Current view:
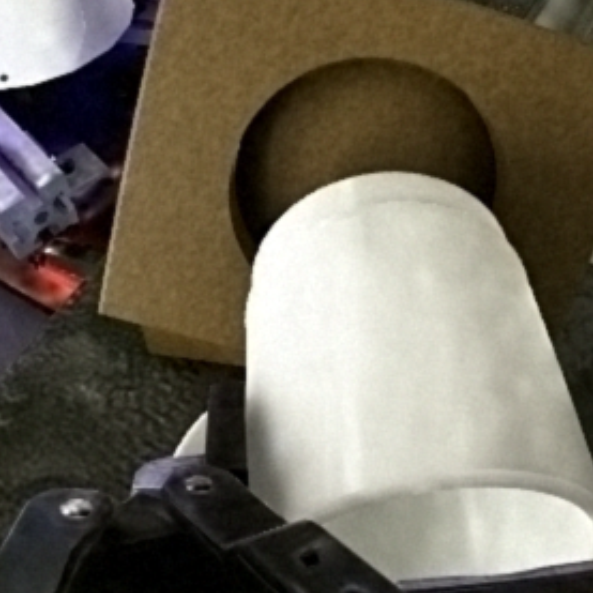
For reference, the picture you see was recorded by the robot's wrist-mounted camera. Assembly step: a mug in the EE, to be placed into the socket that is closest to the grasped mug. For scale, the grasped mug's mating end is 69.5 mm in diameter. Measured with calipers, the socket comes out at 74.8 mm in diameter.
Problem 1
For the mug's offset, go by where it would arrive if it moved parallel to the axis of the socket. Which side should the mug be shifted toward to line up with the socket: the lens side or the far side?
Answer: the lens side

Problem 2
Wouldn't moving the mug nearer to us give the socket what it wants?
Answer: Yes

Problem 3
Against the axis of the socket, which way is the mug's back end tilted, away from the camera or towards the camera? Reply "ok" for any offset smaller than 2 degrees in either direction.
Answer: away

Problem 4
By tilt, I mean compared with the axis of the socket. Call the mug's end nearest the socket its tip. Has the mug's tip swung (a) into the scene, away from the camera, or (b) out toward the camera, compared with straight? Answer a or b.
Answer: b

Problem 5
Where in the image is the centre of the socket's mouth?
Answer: [370, 199]

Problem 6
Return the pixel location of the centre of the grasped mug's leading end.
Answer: [381, 276]

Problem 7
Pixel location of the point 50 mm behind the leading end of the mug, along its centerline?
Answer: [409, 430]

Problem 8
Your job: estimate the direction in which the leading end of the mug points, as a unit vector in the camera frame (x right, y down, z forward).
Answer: [-0.06, -0.67, 0.74]

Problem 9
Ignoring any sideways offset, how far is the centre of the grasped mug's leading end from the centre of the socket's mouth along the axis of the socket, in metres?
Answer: 0.012 m

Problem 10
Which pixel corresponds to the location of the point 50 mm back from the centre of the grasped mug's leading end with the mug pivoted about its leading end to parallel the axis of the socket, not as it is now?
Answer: [399, 370]

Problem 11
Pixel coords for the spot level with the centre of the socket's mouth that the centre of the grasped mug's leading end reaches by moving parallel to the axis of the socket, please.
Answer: [378, 259]

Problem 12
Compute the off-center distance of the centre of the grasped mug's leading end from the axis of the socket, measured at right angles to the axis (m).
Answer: 0.017 m
